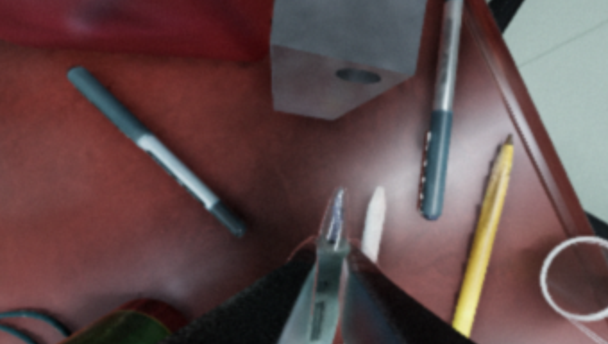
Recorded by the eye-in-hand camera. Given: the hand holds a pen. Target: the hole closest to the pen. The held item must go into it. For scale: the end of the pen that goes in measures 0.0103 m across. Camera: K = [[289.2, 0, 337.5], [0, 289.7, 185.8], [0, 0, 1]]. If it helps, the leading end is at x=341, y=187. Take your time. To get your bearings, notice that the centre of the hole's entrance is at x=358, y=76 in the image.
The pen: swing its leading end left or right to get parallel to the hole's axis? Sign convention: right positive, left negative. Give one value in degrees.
-1
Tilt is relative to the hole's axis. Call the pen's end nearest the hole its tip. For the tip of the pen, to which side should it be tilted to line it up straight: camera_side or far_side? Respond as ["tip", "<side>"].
["tip", "far_side"]
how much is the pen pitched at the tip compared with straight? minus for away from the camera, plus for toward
+16°
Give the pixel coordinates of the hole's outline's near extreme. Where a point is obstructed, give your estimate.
x=359, y=69
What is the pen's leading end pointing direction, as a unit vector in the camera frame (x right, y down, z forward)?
[0.14, -0.93, -0.35]
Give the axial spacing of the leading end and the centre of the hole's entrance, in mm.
29.2 mm
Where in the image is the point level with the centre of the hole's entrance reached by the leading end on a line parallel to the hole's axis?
x=356, y=76
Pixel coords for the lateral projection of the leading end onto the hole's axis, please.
x=342, y=187
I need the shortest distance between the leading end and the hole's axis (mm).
0.3 mm
